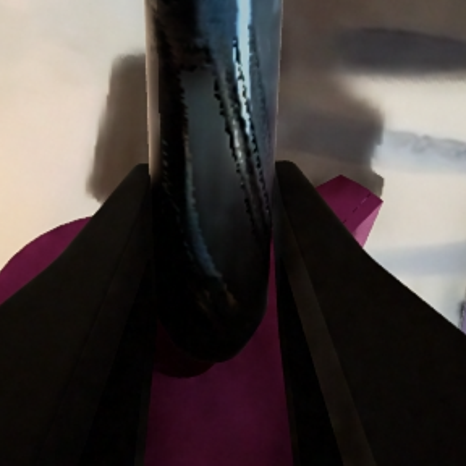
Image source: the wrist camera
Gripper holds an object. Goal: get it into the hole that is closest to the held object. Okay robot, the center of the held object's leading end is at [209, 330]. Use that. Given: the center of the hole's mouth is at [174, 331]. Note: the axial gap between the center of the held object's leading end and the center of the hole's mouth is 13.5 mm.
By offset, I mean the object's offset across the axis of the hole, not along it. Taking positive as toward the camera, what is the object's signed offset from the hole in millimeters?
+10.9 mm

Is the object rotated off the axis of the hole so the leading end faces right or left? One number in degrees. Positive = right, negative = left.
16

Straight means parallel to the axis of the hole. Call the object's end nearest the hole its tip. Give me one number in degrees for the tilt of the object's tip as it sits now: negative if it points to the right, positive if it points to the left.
-16°

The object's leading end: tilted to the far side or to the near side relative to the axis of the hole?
near side

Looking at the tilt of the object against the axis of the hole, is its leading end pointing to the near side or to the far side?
near side
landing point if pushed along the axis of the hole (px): [189, 389]
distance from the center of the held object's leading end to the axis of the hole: 12.3 mm
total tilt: 16 deg
